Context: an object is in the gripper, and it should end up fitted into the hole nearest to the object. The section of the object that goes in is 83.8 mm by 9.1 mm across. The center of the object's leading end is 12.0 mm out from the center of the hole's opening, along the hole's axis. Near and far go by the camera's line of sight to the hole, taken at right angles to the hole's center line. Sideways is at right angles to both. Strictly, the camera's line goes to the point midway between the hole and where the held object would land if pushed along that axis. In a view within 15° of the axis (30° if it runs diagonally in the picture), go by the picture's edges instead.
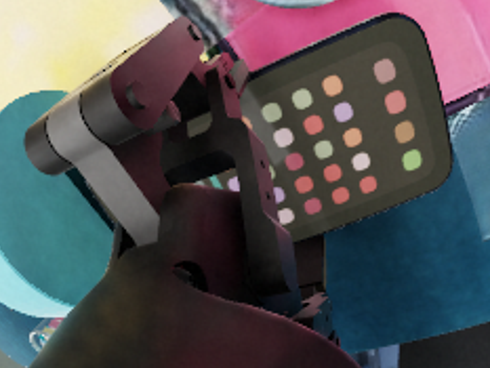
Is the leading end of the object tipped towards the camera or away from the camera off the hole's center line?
towards
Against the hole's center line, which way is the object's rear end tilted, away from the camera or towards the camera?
away
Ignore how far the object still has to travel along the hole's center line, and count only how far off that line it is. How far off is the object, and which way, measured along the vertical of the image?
25.9 mm toward the bottom
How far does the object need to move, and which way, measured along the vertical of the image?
25.9 mm toward the top
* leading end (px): (120, 227)
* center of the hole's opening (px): (89, 190)
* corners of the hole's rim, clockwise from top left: (34, 135), (47, 126), (139, 241), (130, 253)
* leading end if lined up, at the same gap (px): (101, 183)
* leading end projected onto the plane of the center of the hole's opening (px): (106, 233)
